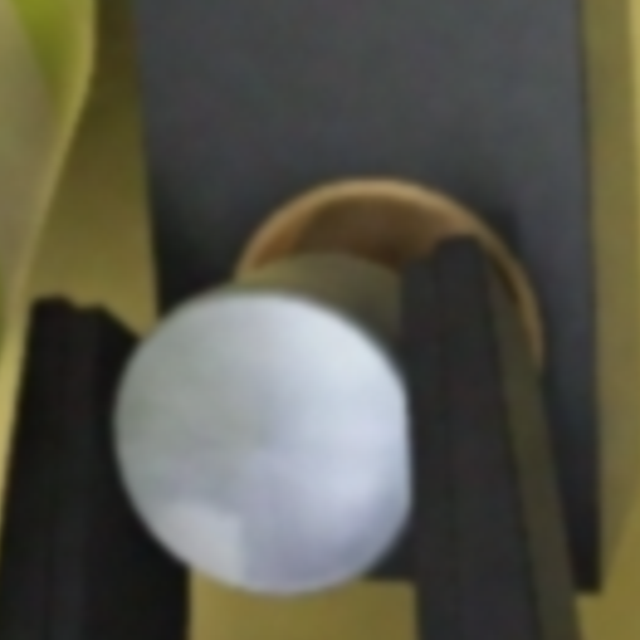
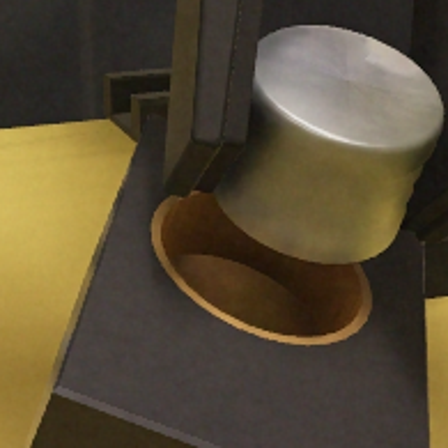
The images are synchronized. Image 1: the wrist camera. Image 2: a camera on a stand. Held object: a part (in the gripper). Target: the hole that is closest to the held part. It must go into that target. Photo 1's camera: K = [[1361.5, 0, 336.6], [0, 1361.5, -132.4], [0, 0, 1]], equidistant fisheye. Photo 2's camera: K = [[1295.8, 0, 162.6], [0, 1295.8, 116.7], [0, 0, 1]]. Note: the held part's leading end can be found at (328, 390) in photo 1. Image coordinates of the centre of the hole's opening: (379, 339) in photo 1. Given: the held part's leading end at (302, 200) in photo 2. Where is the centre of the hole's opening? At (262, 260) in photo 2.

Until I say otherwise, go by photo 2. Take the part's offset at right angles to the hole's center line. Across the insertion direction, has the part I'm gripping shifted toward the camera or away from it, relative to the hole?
It has shifted away from the camera.

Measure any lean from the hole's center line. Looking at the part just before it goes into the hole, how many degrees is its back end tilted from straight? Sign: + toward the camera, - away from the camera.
+7°

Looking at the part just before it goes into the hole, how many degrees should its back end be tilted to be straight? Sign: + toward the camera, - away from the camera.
-7°

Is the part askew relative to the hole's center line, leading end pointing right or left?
Right

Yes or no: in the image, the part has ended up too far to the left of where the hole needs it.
No

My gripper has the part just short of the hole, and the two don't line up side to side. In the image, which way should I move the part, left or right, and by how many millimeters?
Left, 1.5 mm
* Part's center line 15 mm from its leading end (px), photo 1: (286, 427)
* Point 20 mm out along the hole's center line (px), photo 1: (314, 400)
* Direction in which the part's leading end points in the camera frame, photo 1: [0.25, 0.13, 0.96]
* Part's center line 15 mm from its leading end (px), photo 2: (332, 121)
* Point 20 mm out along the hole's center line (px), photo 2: (312, 156)
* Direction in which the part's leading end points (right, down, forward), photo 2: [-0.22, 0.78, 0.58]
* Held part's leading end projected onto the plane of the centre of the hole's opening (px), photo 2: (275, 256)
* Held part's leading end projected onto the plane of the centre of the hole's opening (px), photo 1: (363, 357)
